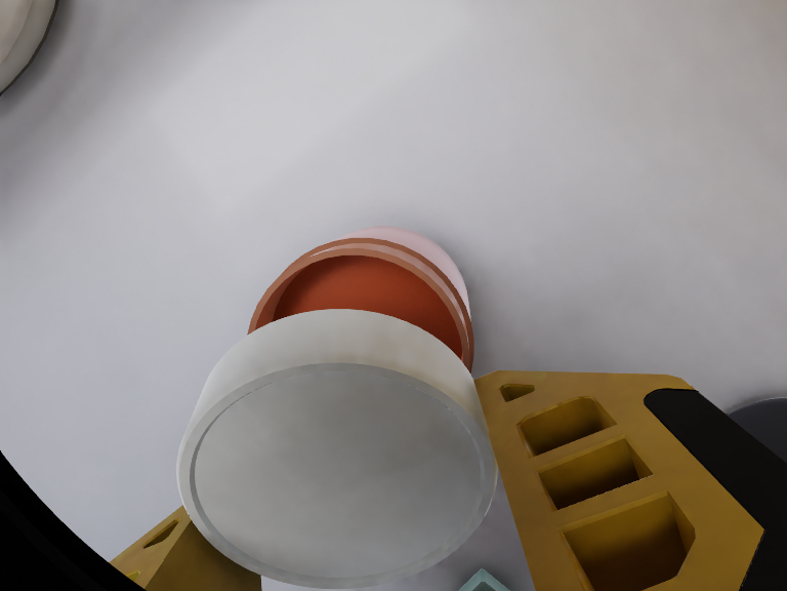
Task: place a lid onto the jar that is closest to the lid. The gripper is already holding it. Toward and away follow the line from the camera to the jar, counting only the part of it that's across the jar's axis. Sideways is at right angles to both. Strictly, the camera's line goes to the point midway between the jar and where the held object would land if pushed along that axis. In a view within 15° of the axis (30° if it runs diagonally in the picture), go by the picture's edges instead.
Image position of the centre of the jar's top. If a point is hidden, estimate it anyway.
[355, 361]
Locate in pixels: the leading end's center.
[342, 430]
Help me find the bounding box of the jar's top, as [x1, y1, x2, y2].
[246, 249, 469, 466]
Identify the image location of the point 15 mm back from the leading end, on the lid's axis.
[339, 490]
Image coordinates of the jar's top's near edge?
[406, 260]
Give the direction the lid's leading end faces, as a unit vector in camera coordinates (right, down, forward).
[-0.04, -0.47, 0.88]
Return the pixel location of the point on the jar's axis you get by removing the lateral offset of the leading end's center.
[343, 382]
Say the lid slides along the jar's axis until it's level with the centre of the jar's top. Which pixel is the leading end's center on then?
[354, 404]
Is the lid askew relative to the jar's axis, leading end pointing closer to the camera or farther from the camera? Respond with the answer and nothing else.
closer
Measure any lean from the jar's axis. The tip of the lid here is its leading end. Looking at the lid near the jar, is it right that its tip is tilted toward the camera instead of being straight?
Yes
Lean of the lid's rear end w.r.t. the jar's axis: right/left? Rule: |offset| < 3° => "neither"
right
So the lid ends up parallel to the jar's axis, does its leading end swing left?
no
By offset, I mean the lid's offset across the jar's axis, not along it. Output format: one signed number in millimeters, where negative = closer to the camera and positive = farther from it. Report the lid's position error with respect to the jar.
9
